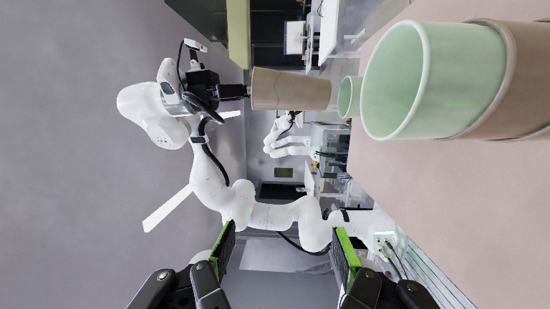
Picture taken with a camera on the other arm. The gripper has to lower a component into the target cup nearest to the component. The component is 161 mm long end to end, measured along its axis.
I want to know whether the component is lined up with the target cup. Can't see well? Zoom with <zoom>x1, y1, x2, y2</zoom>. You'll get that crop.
<zoom>230, 20, 370, 160</zoom>
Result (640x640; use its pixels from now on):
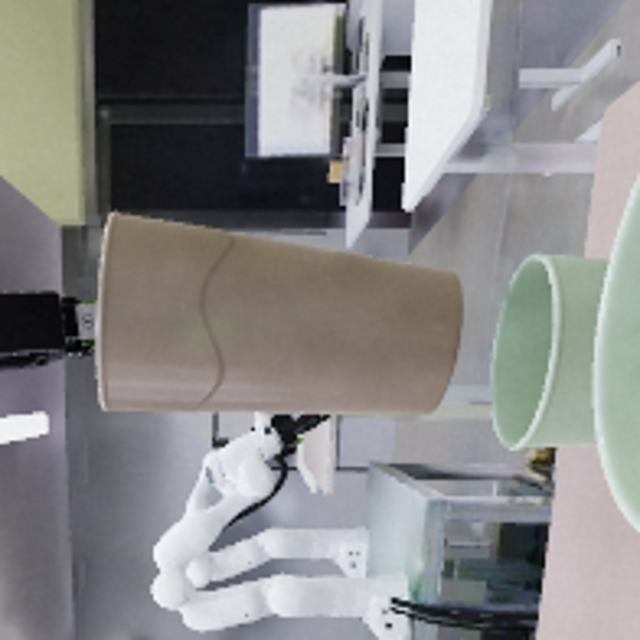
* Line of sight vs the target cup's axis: 73 degrees
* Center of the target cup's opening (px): (519, 354)
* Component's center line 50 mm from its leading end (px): (338, 335)

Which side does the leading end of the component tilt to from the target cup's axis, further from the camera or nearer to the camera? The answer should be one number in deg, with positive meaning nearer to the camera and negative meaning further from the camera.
-3

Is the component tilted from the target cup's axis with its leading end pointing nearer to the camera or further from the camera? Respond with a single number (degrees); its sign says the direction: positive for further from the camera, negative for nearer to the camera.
3

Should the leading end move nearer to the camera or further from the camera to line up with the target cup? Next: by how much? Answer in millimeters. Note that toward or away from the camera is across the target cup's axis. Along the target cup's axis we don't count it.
Unclear from this view: somewhere between 13 mm nearer and 8 mm further. A closer look or another angle would help.
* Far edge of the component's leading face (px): (423, 345)
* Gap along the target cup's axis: 37 mm
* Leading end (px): (440, 345)
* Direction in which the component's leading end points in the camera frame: [1.00, 0.08, 0.03]

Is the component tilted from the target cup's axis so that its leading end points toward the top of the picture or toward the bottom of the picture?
Down

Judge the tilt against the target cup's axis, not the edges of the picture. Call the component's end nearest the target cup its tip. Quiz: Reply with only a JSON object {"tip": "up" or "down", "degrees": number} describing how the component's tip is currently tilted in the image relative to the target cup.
{"tip": "down", "degrees": 4}
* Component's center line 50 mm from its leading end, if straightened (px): (336, 344)
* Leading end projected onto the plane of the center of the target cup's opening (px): (518, 346)
